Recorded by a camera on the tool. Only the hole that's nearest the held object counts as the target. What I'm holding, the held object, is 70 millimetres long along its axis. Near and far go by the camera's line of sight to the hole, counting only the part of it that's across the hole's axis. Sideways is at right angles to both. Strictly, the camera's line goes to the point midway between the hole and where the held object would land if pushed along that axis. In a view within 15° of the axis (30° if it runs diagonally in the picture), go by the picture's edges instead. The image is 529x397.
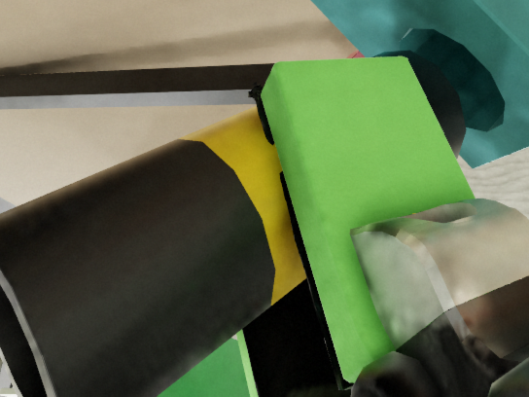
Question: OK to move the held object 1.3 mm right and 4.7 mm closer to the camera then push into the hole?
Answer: Not yet. Tilt the held object's tail end 10.4 degrees right and 22.4 degrees farther from the camera, pivoting on its leading end. Then make that move, and guide it straight in.
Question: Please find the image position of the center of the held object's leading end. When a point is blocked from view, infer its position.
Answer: (411, 111)
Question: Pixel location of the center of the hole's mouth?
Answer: (449, 81)
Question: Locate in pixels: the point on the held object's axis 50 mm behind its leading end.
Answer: (187, 242)
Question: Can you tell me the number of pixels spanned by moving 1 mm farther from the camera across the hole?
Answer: 2.4
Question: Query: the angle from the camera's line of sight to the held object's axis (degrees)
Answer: 44.3 degrees
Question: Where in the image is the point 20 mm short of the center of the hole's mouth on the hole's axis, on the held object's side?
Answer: (385, 147)
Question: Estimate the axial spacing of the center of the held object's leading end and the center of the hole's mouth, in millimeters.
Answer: 8.7 mm
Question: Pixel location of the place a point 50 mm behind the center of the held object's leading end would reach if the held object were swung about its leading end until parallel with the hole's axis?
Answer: (210, 317)
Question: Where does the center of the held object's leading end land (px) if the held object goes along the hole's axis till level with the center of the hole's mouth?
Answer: (437, 84)
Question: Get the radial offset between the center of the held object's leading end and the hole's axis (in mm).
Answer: 4.9 mm
